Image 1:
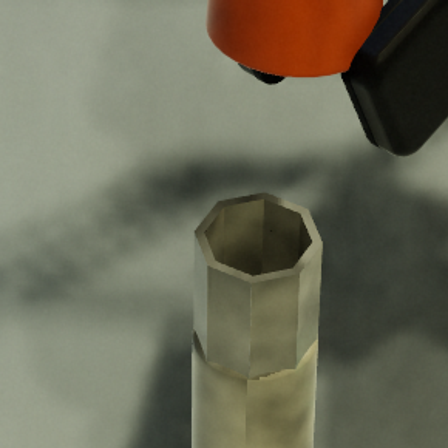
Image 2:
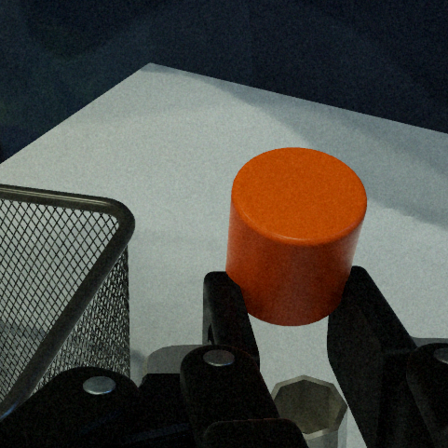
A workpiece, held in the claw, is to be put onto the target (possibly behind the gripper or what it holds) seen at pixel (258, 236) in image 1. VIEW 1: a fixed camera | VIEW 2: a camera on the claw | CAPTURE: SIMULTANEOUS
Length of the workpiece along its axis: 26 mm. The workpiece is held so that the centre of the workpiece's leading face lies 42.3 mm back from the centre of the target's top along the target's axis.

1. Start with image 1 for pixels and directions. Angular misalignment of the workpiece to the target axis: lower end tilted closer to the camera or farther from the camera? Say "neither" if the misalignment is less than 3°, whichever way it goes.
closer
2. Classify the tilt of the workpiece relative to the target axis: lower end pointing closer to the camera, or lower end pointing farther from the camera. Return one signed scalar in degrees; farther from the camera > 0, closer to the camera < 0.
-12.0
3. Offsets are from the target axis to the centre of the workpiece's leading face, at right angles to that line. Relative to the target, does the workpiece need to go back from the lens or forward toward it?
Back from the lens, 1.8 mm.
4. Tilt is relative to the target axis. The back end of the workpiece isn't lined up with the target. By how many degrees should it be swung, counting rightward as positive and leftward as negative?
-3.3°
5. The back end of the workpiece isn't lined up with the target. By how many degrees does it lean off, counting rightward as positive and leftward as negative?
+3.3°
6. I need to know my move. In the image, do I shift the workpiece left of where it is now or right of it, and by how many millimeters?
Left of it, 3.9 mm
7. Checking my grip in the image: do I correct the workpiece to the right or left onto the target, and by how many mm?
Left, 3.9 mm
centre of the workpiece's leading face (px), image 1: [291, 35]
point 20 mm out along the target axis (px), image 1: [260, 140]
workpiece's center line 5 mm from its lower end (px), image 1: [294, 4]
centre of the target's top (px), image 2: [306, 405]
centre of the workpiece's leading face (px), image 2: [284, 279]
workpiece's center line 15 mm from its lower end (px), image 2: [292, 231]
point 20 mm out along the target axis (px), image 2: [305, 347]
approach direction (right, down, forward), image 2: [0.15, 0.79, 0.59]
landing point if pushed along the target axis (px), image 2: [289, 411]
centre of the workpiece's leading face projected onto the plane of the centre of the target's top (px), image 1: [283, 245]
